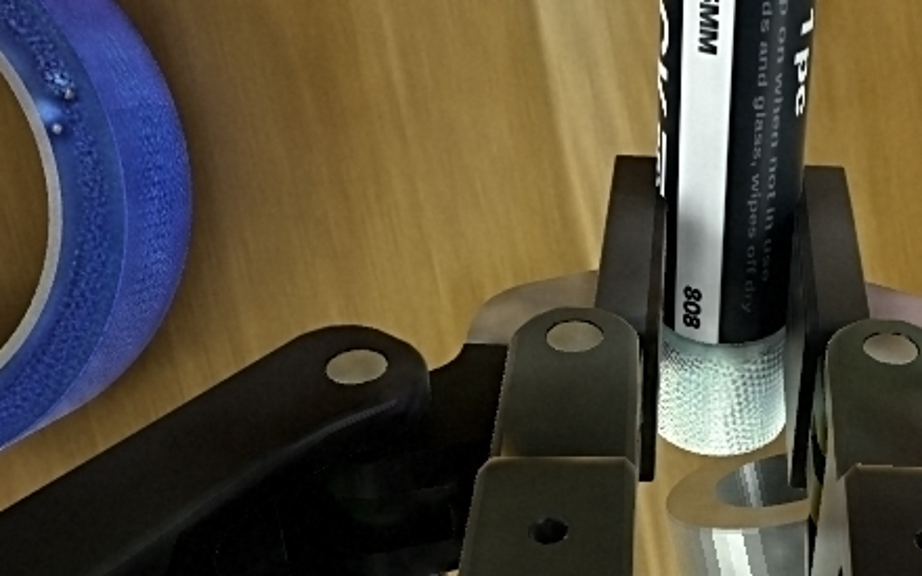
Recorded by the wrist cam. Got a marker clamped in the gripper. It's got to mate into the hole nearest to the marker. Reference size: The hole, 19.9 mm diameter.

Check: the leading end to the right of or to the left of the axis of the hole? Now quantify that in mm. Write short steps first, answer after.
Leading end at (717, 413), hole at (784, 477)
Gap along the axis ≈ 11.6 mm
Pushed straight in, it lands at (735, 494)
Its miss has a component of 51.7 px left
Scale that way ≈ 7.33 px/mm
Offset = 51.7 / 7.33 = 7.1 mm
Answer: Left, 7.1 mm
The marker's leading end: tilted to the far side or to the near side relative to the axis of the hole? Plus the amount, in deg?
Far side, 22°
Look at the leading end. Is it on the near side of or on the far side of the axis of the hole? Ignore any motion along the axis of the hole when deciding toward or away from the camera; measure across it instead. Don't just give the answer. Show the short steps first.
Leading end at (717, 413), hole at (784, 477)
Gap along the axis ≈ 11.6 mm
Pushed straight in, it lands at (735, 494)
Its miss has a component of 6.1 px to the near side
Scale that way ≈ 2.53 px/mm
Offset = 6.1 / 2.53 = 2.4 mm
Answer: Near side
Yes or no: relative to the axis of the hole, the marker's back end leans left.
No
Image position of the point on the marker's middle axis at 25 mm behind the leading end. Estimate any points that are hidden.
(726, 251)
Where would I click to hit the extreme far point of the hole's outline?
(778, 454)
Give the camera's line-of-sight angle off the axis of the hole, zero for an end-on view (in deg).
70°
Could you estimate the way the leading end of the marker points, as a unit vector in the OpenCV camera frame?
[-0.06, 0.85, 0.53]
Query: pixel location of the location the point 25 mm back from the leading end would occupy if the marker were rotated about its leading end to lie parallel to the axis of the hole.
(678, 232)
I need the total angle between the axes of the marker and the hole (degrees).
25°
